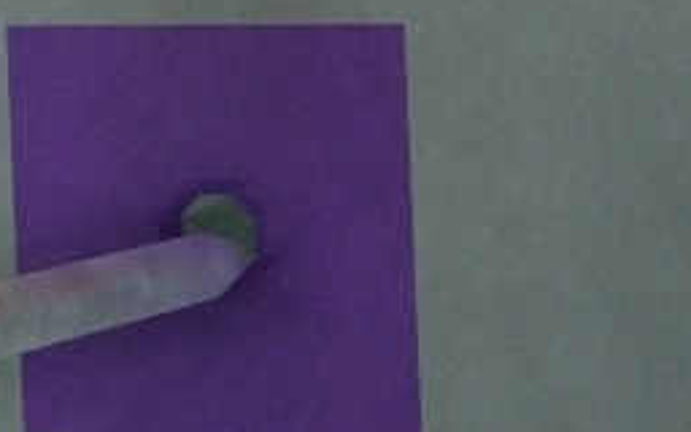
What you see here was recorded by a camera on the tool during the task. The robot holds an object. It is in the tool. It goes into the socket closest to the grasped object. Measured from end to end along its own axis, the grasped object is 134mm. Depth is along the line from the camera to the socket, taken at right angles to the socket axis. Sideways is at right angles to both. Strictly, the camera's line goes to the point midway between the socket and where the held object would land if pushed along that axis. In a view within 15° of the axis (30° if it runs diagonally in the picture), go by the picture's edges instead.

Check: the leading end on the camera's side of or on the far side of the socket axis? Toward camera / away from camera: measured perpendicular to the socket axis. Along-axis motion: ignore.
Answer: camera's side

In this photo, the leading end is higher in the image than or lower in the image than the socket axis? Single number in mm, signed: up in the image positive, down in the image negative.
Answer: -2.0

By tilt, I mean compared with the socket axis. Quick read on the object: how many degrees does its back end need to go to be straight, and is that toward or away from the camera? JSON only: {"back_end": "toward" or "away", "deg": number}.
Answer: {"back_end": "toward", "deg": 10}
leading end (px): (234, 258)
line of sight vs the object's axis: 35°
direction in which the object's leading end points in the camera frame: [0.60, -0.01, 0.80]
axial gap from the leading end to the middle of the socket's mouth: 1.5 mm
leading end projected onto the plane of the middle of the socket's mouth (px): (241, 255)
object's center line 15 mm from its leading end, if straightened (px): (152, 295)
